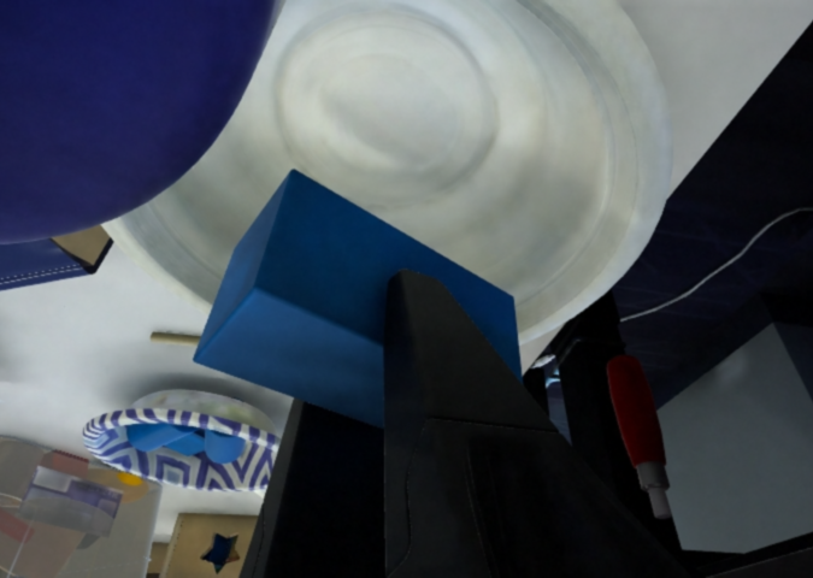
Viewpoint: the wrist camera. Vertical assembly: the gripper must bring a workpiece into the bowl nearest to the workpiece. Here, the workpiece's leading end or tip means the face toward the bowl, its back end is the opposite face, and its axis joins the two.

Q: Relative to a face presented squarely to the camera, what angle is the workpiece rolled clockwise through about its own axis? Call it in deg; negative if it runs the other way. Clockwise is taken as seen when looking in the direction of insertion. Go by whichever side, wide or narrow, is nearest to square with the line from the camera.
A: +30.4
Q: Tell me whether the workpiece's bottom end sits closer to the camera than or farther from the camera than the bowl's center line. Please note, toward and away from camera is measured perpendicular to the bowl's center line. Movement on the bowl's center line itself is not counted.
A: Closer
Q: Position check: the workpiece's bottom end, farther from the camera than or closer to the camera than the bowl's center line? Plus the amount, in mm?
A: 11.1 mm closer
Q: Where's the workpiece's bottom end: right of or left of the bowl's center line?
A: Right
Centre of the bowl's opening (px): (372, 230)
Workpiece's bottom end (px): (379, 272)
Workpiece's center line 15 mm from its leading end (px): (373, 325)
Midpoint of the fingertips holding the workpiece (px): (369, 319)
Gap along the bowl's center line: 24.6 mm
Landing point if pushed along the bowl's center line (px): (386, 202)
